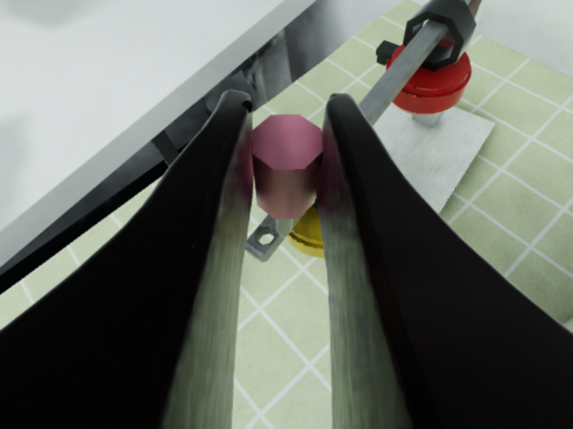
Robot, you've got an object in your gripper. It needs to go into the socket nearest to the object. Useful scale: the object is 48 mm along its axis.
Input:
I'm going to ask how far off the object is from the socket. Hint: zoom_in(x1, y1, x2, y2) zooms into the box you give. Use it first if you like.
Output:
zoom_in(230, 200, 340, 310)
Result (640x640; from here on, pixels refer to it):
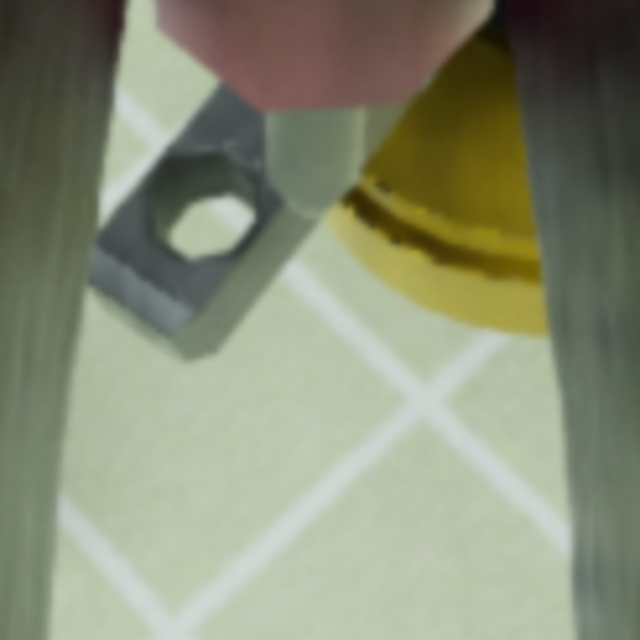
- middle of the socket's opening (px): (201, 204)
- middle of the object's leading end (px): (311, 202)
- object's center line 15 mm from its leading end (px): (316, 78)
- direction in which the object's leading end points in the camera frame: [-0.02, 0.47, 0.88]
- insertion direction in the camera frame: [0.11, 0.45, 0.89]
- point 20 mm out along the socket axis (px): (139, 57)
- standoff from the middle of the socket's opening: 10.5 mm
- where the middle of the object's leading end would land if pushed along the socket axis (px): (332, 270)

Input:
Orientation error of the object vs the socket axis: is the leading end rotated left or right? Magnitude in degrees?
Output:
8° left

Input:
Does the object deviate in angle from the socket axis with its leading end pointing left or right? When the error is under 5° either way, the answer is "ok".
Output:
left

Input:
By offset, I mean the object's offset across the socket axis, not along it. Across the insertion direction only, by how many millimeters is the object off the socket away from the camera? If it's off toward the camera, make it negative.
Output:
-7.3 mm
